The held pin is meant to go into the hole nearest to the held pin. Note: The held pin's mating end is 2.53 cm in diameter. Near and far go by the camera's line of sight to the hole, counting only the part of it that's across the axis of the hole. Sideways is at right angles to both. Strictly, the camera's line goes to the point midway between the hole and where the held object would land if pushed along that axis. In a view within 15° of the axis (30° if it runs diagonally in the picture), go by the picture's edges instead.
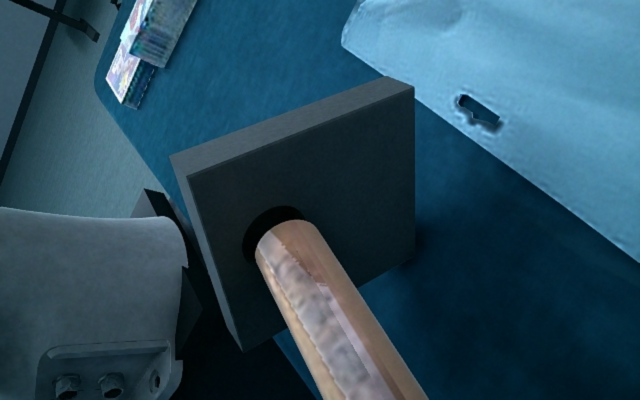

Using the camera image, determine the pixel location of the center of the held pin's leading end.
x=285, y=242
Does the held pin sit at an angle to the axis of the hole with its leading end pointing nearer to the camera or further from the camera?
Nearer
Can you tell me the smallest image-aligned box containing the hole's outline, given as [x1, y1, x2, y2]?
[242, 205, 306, 269]
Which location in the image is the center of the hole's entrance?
x=275, y=238
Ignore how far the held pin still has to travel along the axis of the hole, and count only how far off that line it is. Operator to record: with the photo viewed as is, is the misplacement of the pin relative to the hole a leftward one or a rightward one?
Rightward
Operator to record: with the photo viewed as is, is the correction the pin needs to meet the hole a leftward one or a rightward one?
Leftward
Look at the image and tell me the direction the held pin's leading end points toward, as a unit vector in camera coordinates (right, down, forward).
[-0.43, -0.61, 0.67]
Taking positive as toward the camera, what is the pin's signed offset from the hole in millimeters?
-1.9 mm
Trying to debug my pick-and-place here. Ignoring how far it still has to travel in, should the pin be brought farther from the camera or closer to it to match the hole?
Closer
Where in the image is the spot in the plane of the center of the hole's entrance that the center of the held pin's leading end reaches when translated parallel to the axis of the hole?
x=280, y=238
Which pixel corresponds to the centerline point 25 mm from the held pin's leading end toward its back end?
x=313, y=292
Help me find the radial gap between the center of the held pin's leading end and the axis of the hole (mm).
2.4
